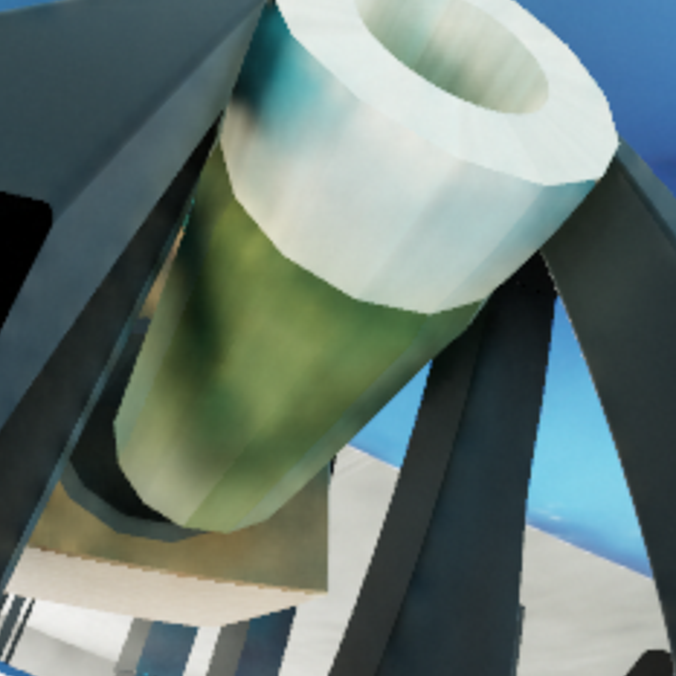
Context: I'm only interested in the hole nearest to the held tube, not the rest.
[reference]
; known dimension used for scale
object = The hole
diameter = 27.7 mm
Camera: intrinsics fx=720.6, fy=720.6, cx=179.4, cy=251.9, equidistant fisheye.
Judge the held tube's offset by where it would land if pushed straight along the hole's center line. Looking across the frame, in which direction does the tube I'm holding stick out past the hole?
To the right.

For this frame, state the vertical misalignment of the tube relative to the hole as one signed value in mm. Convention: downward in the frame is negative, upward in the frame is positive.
-2.3 mm

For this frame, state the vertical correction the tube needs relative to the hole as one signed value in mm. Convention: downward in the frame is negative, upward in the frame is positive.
+2.3 mm

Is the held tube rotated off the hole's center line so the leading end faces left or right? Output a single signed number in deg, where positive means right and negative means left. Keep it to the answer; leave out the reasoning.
7

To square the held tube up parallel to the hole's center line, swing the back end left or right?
Right

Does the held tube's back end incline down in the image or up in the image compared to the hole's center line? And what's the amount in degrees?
Up, 3°

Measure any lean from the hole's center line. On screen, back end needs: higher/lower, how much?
Lower, 3°

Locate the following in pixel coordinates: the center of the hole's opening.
(157, 423)

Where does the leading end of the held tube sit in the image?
(210, 439)

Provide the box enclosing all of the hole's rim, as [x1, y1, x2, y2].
[57, 332, 251, 523]

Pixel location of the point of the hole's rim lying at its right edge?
(251, 436)

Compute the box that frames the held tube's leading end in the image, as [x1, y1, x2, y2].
[114, 357, 301, 530]

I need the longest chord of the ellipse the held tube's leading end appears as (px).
193 px

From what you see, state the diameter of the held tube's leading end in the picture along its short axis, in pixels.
167 px

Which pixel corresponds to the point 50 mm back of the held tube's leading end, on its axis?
(373, 178)

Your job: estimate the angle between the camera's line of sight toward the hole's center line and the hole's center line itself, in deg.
29°

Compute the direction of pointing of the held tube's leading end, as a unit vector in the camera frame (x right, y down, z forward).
[-0.23, 0.61, 0.76]

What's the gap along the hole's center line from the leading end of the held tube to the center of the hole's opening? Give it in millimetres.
2.2 mm

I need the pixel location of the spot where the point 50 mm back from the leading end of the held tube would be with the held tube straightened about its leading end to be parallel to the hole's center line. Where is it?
(447, 221)

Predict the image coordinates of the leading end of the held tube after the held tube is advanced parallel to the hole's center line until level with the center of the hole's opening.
(204, 445)
